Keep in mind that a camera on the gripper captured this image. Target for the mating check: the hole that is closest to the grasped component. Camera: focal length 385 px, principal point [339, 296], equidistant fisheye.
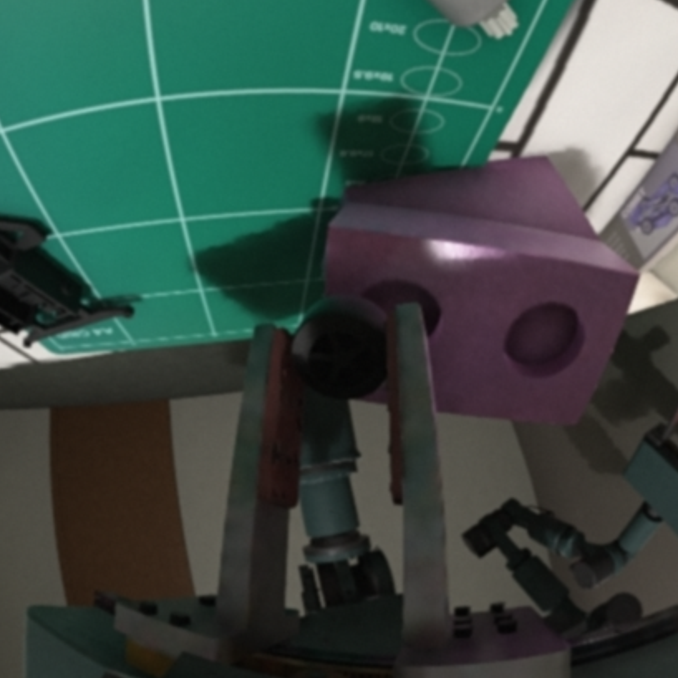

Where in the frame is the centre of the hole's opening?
[396, 322]

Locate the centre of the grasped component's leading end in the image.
[347, 337]

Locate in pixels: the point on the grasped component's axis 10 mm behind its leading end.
[341, 357]

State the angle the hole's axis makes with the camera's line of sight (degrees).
29

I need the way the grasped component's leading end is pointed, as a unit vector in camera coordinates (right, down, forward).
[0.18, -0.37, 0.91]

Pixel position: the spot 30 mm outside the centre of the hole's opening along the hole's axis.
[386, 388]

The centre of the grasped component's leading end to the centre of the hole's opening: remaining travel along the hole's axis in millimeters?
14.6 mm

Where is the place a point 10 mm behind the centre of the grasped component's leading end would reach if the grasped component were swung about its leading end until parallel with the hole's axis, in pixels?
[340, 359]

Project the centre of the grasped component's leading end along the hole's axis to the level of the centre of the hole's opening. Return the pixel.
[356, 311]

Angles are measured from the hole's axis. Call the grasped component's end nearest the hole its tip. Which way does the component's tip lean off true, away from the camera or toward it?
Away

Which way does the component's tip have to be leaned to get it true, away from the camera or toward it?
Toward

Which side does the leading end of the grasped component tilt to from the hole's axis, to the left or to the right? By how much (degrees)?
0 degrees
